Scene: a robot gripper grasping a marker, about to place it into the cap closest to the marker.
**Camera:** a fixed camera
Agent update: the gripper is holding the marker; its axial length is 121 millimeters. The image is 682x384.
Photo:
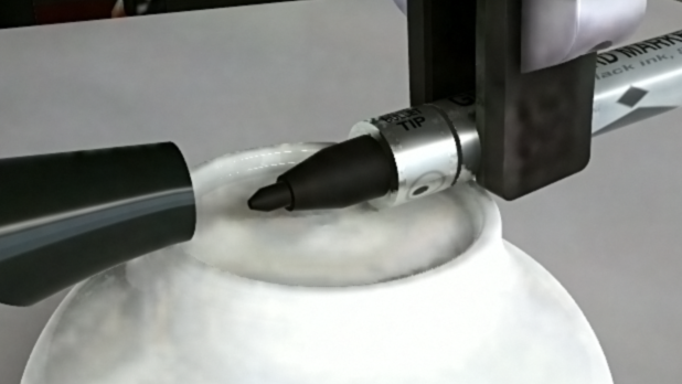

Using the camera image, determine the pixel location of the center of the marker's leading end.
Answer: (248, 205)

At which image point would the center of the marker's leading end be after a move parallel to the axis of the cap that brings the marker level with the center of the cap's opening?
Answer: (184, 217)

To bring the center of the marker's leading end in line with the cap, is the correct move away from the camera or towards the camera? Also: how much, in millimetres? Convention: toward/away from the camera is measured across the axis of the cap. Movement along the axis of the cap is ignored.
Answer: 0.5 mm away

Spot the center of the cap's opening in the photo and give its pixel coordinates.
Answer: (178, 191)

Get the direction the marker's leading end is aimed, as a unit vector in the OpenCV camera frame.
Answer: [-0.83, 0.30, -0.48]

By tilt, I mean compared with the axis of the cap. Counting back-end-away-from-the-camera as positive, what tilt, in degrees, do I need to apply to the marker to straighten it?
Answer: -3 degrees

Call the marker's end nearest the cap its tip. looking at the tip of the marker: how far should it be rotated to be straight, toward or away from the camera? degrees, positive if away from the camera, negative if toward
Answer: +3°

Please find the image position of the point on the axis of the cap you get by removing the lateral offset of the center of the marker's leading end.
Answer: (242, 180)

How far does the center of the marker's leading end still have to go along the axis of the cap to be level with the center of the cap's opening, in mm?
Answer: 10.6 mm

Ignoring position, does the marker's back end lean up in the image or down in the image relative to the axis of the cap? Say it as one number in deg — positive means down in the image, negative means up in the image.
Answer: -6

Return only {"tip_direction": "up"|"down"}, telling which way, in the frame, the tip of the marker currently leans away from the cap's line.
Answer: {"tip_direction": "down"}

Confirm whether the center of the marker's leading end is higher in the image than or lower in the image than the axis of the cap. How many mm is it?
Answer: 4.0 mm lower

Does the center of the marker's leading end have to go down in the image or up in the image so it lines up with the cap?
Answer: up

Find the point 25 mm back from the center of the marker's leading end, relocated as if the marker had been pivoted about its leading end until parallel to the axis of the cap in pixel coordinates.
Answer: (384, 179)
